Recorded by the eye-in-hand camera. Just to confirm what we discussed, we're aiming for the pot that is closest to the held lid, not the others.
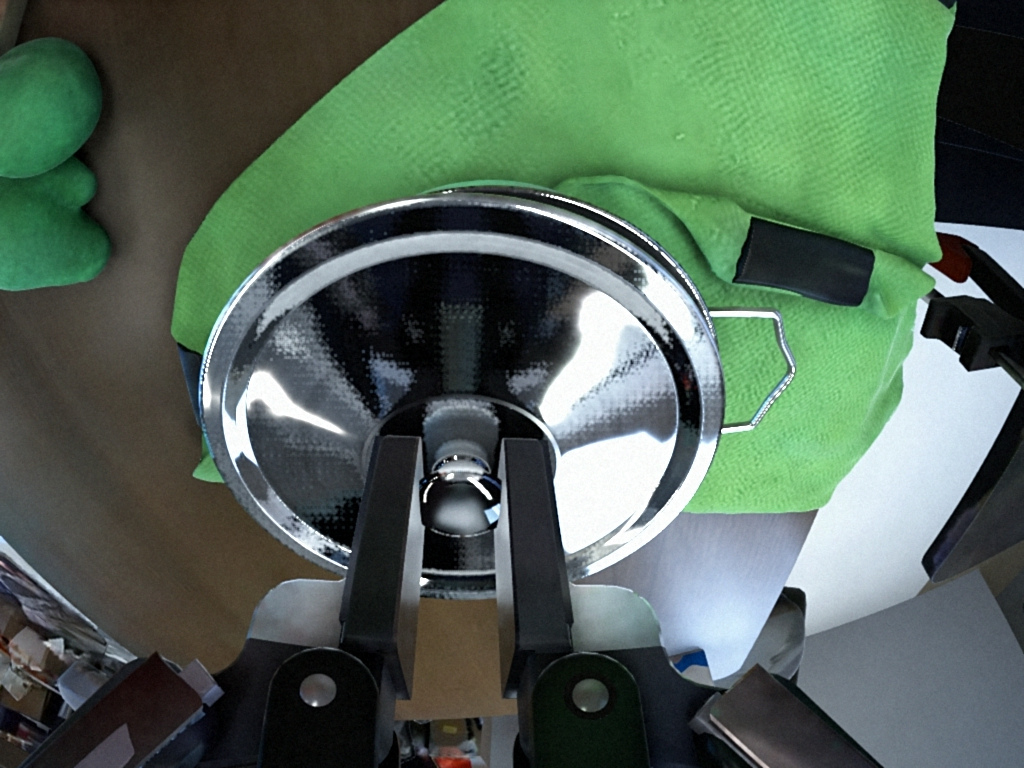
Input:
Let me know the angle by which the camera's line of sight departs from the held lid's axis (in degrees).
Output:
45.5°

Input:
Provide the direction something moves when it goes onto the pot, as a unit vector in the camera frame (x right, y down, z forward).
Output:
[-0.06, -0.60, 0.79]

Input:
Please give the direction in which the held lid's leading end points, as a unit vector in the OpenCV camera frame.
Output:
[-0.06, -0.61, 0.79]

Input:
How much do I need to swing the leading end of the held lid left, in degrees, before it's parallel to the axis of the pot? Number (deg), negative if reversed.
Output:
-0.3

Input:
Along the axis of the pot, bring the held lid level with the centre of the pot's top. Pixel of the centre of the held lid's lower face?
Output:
x=462, y=405

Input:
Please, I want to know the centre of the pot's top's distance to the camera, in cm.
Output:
11.0 cm

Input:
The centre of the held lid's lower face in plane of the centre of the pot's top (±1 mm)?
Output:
no

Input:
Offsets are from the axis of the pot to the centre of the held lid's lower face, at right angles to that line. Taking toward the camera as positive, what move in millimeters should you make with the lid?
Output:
-5 mm

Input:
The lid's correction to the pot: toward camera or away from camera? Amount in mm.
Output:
Away from camera, 5 mm.

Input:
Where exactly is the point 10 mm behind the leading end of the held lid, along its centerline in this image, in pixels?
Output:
x=461, y=499

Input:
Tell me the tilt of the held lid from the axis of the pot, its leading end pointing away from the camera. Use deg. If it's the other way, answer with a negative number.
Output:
-0.3

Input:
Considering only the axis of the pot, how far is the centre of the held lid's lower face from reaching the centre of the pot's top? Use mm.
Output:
15 mm

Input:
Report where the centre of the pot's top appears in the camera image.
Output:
x=493, y=424
